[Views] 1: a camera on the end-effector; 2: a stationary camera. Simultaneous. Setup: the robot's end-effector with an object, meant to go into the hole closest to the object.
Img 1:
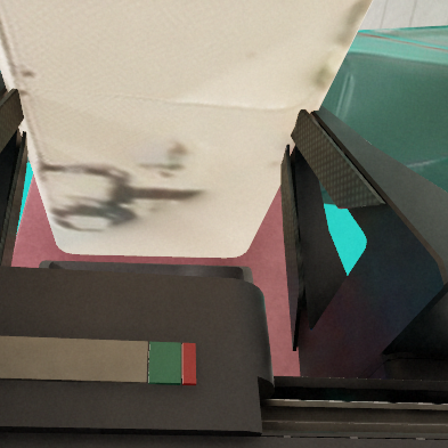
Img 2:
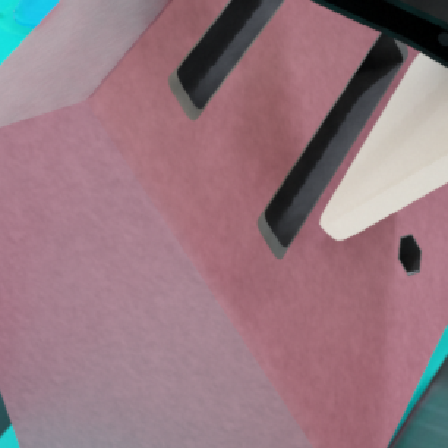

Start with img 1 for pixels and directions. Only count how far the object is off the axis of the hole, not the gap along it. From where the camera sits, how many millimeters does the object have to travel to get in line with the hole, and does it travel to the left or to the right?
1.8 mm, to the left
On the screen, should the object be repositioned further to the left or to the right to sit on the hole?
It should be repositioned further to the left.
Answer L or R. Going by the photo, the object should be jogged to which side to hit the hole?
L
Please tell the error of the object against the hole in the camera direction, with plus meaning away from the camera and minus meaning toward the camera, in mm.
+4.4 mm
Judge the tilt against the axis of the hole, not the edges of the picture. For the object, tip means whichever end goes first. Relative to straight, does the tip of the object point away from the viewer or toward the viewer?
away
